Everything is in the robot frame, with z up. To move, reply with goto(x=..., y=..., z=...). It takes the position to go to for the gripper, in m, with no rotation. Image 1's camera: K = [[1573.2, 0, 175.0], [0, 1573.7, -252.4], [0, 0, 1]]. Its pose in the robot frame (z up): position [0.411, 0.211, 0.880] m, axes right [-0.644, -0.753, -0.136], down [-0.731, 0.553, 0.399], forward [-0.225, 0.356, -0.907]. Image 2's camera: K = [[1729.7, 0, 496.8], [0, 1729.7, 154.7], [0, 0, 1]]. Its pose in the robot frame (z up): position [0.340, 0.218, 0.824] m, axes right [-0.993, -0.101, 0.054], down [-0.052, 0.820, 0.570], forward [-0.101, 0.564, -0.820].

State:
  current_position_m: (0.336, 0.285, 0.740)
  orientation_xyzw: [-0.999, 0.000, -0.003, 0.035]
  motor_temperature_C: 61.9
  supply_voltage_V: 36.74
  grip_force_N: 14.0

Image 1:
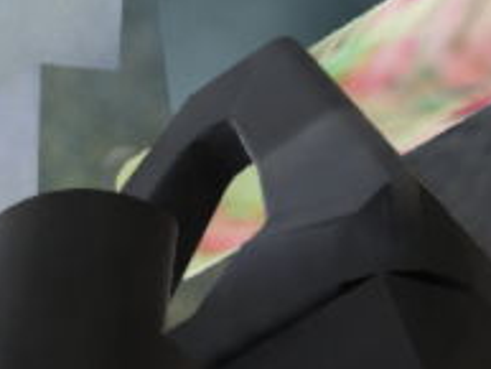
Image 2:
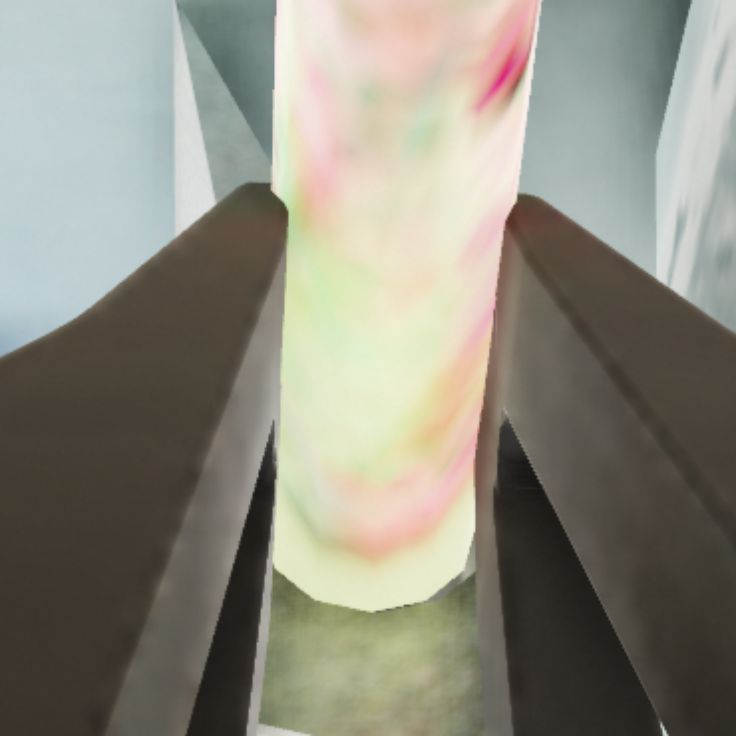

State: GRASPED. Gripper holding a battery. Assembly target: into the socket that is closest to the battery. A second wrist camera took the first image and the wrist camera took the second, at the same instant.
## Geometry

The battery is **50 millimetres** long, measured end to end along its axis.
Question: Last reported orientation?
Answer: [-0.999, 0.000, -0.003, 0.035]
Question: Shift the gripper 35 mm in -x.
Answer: goto(x=0.301, y=0.285, z=0.740)
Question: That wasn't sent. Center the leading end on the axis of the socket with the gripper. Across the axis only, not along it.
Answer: goto(x=0.336, y=0.285, z=0.737)
